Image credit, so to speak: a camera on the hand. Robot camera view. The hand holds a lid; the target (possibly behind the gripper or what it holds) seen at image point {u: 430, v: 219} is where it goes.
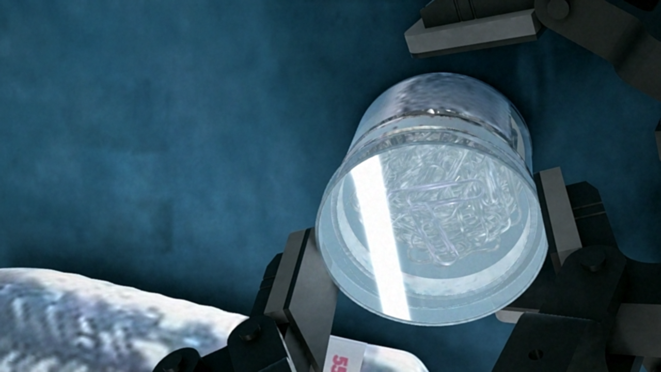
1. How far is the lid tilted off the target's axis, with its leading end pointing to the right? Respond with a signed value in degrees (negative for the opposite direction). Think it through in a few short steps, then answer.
Leading end at (429, 226)
10 mm back along its center line: (429, 249)
If it were straight, that would be at (426, 246)
The difference has a component of 3.5 px to the right
At about 3.83 px/mm, that's 3.5 / 3.83 = 0.9 mm
Its rear end leans asin(0.9 / 10) = 5° that way, so its leading end points to the left
Answer: -5
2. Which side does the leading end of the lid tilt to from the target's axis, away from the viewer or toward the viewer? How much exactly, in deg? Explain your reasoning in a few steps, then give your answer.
Leading end at (429, 226)
10 mm back along its center line: (429, 249)
If it were straight, that would be at (426, 246)
The difference has a component of 1.6 px away from the viewer
At about 3.11 px/mm, that's 1.6 / 3.11 = 0.5 mm
Its rear end leans asin(0.5 / 10) = 3° that way, so its leading end points toward the viewer
Answer: toward, 3°
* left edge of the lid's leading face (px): (319, 213)
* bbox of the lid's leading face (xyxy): [319, 128, 544, 308]
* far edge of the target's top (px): (417, 299)
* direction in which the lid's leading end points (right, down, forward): [0.12, -0.55, 0.83]
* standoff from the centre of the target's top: 3.7 mm
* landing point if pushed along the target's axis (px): (430, 219)
